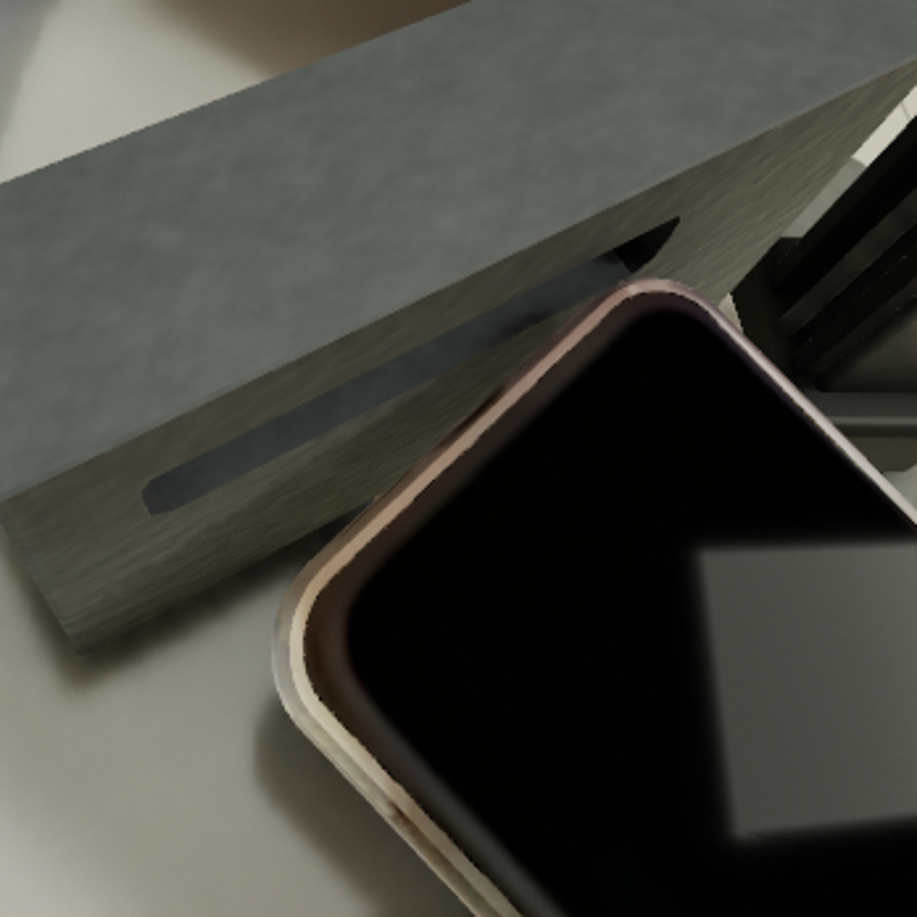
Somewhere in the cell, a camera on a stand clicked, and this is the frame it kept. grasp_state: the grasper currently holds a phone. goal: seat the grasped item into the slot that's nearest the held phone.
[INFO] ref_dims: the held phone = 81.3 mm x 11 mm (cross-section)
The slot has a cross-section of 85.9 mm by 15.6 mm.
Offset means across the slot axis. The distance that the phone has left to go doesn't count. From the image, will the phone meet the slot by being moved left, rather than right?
No
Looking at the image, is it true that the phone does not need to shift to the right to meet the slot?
No
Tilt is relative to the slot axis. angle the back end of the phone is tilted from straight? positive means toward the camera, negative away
-12°
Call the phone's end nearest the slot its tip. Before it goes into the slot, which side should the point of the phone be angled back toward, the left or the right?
It should be angled back toward the right.
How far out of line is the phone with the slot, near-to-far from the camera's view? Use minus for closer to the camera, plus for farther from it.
-2 mm
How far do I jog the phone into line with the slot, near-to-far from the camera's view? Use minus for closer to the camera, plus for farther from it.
+2 mm
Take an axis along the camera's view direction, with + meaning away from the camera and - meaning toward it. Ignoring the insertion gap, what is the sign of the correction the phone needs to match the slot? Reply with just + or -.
+
